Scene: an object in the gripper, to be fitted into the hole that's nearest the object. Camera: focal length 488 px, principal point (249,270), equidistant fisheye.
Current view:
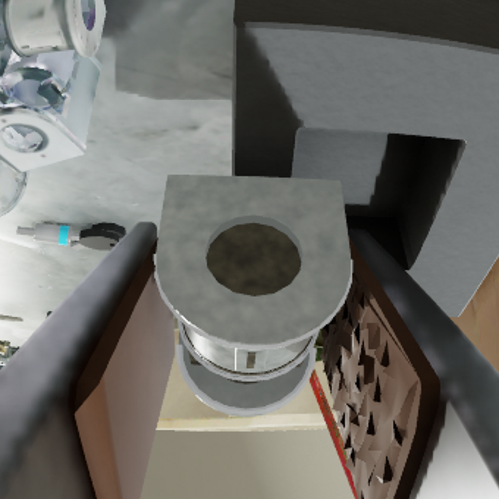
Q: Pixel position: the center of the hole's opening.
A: (365,210)
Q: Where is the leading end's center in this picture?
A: (250,242)
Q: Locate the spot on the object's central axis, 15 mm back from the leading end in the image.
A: (249,312)
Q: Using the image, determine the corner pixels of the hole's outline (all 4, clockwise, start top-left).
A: (296,127), (467,140), (411,270), (279,267)
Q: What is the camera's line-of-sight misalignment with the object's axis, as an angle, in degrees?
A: 54.4°
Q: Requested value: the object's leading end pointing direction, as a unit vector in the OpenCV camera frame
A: [0.01, -0.84, 0.54]
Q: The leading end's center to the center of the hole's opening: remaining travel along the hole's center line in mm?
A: 9.5 mm
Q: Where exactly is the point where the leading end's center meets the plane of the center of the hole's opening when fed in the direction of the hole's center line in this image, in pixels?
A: (250,207)
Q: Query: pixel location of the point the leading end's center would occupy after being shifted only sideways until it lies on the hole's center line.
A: (372,244)
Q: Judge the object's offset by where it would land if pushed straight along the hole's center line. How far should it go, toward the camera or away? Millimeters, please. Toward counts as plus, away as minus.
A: -4.4 mm
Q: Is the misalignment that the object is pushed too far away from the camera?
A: No
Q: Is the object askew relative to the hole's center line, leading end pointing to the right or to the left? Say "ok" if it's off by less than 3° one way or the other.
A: ok
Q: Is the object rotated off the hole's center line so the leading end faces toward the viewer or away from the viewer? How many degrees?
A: Toward, 4.8°
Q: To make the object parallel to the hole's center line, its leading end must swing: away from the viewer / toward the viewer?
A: Away
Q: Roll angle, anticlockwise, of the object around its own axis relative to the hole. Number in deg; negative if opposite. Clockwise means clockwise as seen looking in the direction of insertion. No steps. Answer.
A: -0.6
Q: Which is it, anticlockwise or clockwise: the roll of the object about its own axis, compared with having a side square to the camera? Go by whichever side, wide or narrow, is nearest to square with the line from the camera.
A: Clockwise
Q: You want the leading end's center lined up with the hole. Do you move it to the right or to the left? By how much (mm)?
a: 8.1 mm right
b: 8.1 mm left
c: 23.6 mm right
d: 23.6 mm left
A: c
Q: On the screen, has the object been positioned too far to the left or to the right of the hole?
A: It has been positioned too far to the left.
